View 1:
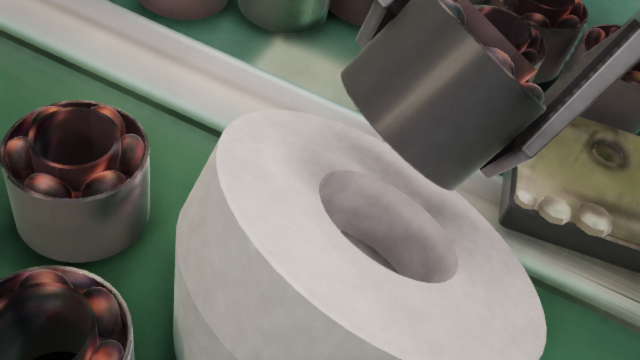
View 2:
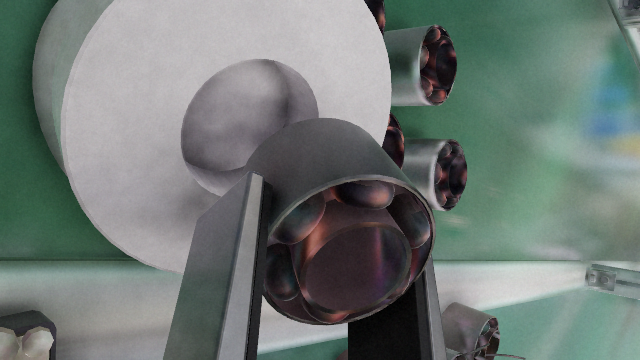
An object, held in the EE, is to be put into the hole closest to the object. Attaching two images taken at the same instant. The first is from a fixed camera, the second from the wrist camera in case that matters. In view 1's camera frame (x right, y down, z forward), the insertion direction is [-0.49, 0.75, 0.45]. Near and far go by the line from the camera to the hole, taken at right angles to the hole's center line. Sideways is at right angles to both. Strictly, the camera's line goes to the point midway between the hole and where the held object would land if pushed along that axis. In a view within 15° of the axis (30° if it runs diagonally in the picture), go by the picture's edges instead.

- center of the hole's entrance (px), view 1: (389, 222)
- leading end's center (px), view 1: (398, 130)
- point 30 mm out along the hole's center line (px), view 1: (450, 140)
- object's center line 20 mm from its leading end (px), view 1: (452, 79)
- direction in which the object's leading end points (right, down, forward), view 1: [-0.68, 0.66, 0.32]
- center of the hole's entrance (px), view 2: (254, 133)
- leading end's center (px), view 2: (314, 188)
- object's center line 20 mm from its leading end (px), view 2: (335, 228)
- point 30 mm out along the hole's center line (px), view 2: (300, 173)
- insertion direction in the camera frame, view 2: [-0.50, -0.43, 0.75]
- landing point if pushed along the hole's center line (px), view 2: (281, 158)
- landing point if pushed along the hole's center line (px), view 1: (357, 190)
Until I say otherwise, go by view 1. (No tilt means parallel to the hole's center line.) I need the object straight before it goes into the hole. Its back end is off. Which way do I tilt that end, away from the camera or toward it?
Toward the camera.
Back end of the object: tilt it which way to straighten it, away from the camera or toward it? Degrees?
Toward the camera, 9°
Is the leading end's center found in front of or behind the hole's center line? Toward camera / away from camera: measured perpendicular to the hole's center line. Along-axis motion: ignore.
behind
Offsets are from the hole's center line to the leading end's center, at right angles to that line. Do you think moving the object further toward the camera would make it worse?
No
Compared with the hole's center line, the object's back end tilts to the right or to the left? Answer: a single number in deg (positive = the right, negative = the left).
11
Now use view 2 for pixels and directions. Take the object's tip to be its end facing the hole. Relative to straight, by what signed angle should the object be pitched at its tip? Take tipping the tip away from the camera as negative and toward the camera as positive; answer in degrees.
+8°
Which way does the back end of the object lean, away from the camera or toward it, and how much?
Toward the camera, 8 degrees.
